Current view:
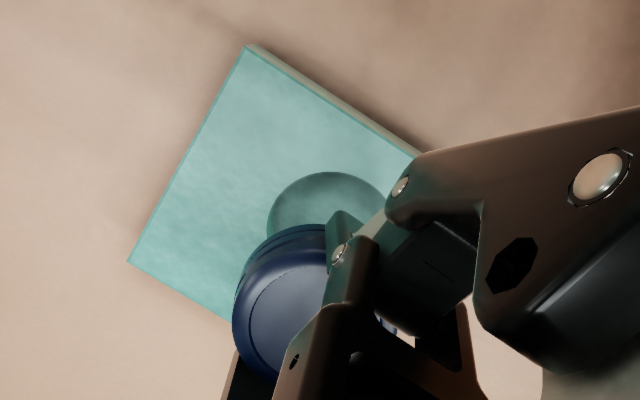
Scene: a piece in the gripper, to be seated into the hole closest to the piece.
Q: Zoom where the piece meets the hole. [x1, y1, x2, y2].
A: [150, 60, 490, 400]
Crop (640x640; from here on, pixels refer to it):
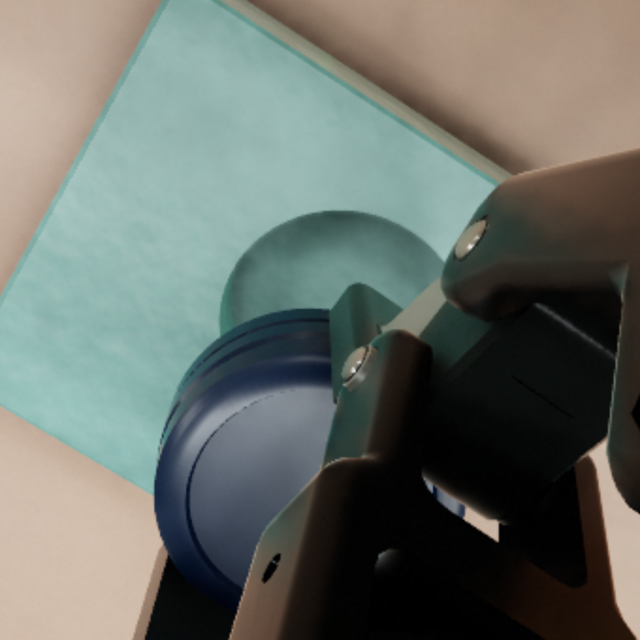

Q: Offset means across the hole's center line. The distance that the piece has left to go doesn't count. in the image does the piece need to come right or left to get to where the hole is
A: right

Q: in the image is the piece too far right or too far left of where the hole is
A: too far left

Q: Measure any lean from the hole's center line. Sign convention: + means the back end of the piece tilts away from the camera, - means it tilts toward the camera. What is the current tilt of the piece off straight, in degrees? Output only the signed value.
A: -4

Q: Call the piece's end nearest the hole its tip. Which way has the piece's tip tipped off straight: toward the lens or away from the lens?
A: Away from the lens, by 4°.

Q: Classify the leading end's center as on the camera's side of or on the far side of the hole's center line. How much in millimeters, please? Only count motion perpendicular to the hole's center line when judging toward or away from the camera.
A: Far side, 7.1 mm

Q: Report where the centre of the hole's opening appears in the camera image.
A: (341, 329)

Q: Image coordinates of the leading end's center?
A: (307, 438)

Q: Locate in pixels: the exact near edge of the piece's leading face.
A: (331, 308)

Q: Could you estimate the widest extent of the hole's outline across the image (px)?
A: 247 px

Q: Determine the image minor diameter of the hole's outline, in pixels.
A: 227 px

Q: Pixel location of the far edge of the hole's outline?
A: (320, 436)

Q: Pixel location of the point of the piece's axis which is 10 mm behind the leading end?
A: (309, 469)

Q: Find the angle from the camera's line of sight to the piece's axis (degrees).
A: 27°

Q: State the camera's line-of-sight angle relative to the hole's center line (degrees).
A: 23°

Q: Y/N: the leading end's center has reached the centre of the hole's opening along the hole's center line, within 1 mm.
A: No

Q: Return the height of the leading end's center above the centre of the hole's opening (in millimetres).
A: 30.1 mm

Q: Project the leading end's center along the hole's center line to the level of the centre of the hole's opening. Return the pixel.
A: (323, 360)

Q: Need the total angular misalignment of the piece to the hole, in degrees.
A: 8°
